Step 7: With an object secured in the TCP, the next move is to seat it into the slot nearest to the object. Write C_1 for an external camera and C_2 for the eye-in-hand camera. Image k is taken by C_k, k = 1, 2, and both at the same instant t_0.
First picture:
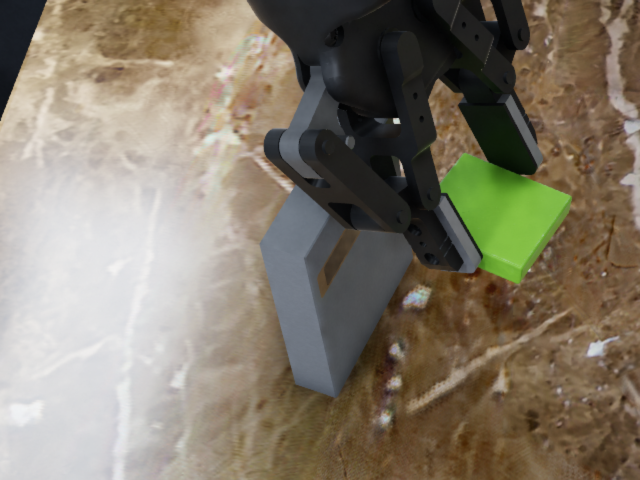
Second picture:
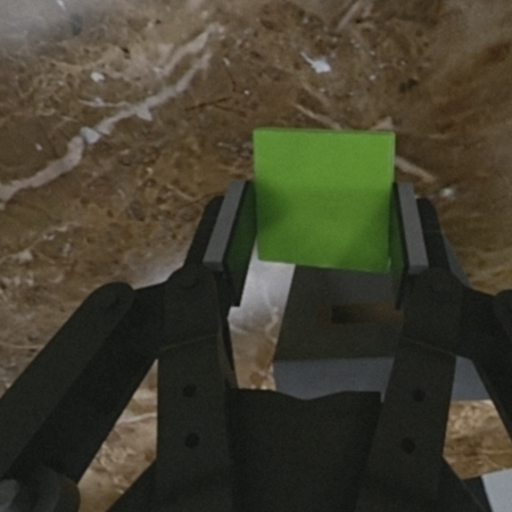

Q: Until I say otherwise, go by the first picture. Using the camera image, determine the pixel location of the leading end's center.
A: (435, 193)
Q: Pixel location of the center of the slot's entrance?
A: (353, 229)
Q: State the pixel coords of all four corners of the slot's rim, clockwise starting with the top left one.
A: (378, 174), (381, 193), (327, 286), (323, 268)
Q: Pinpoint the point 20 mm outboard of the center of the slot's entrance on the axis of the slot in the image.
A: (398, 243)
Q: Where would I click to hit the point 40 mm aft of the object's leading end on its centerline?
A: (526, 232)
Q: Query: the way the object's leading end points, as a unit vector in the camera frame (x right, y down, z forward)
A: [-0.87, -0.39, 0.32]
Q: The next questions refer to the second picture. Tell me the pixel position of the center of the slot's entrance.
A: (394, 312)
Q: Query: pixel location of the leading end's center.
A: (323, 262)
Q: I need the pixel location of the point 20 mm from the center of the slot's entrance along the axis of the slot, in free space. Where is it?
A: (393, 267)
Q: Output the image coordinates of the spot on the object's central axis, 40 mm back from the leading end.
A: (324, 154)
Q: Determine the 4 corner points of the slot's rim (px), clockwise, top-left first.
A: (330, 305), (455, 300), (463, 319), (329, 324)
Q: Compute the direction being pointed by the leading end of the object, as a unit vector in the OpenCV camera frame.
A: [-0.01, 0.97, 0.24]
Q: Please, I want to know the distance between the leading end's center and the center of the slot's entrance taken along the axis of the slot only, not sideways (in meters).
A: 0.0249 m
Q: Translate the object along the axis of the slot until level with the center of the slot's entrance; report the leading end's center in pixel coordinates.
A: (327, 319)
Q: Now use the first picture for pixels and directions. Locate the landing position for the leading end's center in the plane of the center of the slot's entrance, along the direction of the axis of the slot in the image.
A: (379, 177)
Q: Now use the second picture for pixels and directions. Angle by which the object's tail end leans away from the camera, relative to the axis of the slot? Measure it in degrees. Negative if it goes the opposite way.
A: 6
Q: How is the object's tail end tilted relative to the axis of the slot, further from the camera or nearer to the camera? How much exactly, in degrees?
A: Further, 6°
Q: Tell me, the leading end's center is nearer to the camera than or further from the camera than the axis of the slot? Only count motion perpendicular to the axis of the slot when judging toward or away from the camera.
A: Nearer
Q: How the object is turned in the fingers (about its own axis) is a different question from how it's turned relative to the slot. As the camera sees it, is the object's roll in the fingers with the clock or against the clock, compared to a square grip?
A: with the clock
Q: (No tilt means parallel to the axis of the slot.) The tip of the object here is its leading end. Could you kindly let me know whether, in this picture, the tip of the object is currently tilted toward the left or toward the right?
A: The tip is tilted toward the left.
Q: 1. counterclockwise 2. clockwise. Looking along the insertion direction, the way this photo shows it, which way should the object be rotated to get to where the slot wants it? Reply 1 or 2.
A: 1
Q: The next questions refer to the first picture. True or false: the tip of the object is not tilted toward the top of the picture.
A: False
